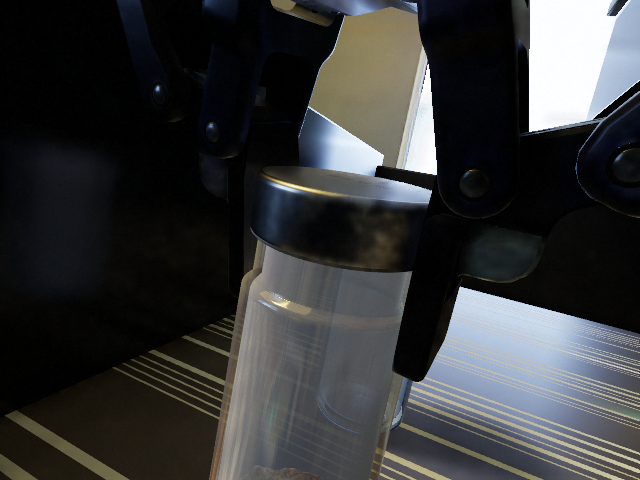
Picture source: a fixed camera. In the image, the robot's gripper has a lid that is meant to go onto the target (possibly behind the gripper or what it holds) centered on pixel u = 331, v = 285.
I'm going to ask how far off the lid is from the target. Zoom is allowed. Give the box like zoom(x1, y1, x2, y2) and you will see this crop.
zoom(170, 130, 480, 440)
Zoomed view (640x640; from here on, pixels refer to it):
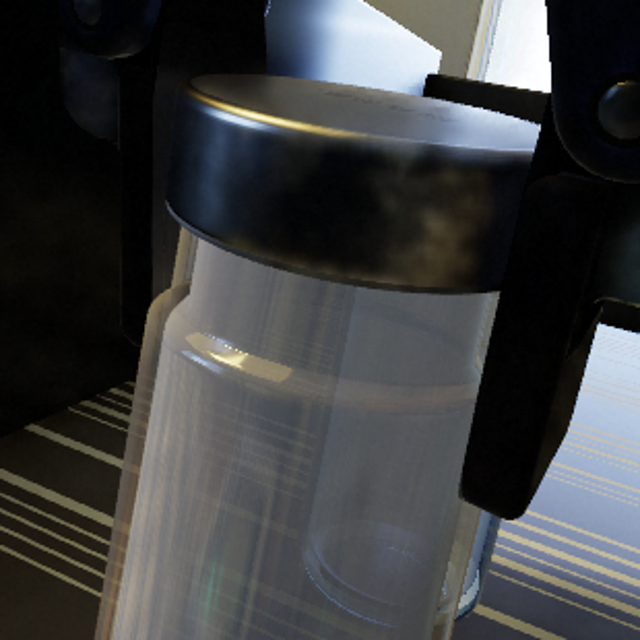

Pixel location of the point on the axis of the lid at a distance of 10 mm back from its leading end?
(370, 138)

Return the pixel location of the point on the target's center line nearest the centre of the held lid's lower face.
(352, 220)

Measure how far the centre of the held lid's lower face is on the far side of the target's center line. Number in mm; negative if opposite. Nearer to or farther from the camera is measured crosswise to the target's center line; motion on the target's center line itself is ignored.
-0.2

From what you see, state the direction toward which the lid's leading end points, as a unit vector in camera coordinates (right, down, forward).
[-0.15, 0.95, 0.28]

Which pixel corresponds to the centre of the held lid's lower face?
(356, 221)

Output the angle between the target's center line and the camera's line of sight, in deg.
75

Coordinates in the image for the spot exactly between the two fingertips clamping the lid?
(331, 398)

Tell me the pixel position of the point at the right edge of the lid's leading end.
(546, 254)

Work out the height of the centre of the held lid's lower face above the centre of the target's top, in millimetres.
12.2

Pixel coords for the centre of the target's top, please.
(332, 320)

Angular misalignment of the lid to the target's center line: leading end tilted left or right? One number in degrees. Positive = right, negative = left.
2

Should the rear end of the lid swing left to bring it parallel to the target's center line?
No

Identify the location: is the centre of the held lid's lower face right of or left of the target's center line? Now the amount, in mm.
0.4 mm right

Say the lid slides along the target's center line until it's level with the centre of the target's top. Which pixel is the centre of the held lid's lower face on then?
(336, 321)

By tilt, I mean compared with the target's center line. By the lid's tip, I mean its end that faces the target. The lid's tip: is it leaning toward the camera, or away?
away
